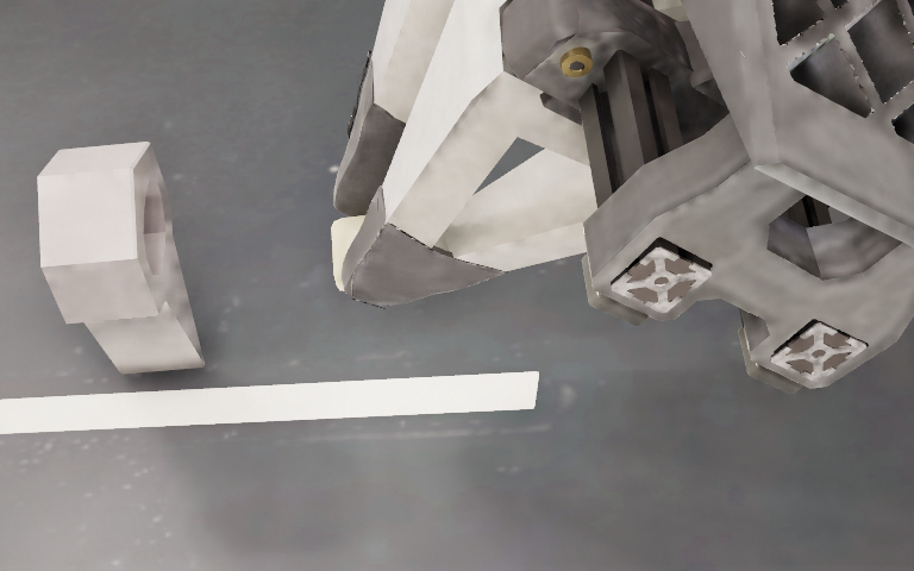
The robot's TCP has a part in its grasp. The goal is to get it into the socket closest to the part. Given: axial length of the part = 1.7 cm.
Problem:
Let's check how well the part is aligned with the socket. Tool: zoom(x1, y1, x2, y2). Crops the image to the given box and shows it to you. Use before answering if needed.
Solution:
zoom(40, 100, 380, 440)
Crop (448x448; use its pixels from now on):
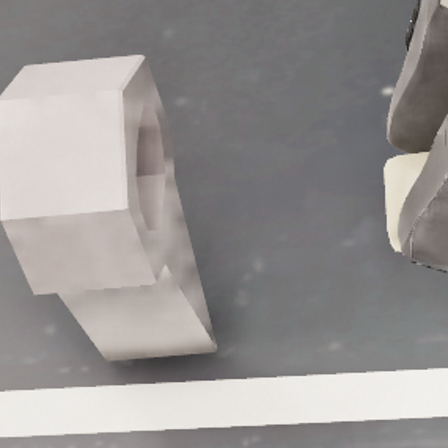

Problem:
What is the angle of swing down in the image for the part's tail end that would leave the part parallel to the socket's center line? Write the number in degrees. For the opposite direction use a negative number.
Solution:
3
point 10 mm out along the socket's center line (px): x=220, y=162

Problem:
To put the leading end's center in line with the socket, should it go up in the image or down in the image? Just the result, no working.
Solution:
up

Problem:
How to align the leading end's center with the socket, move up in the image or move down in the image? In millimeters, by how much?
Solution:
8 mm up
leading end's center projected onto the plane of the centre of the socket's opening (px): x=161, y=226
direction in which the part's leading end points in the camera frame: [-0.99, 0.13, 0.03]
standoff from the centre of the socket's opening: 33 mm

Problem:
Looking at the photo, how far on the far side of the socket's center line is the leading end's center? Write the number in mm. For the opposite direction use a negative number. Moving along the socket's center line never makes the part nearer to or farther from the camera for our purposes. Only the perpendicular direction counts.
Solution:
3

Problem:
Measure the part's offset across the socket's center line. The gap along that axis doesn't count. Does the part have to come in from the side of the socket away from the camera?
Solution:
Yes

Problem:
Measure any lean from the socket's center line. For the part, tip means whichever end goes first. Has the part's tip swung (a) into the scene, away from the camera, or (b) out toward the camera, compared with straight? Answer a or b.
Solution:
b

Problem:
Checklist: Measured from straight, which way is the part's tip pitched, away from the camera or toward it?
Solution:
The tip is pitched 3° toward the camera.
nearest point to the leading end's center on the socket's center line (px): x=379, y=147
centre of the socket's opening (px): x=150, y=168
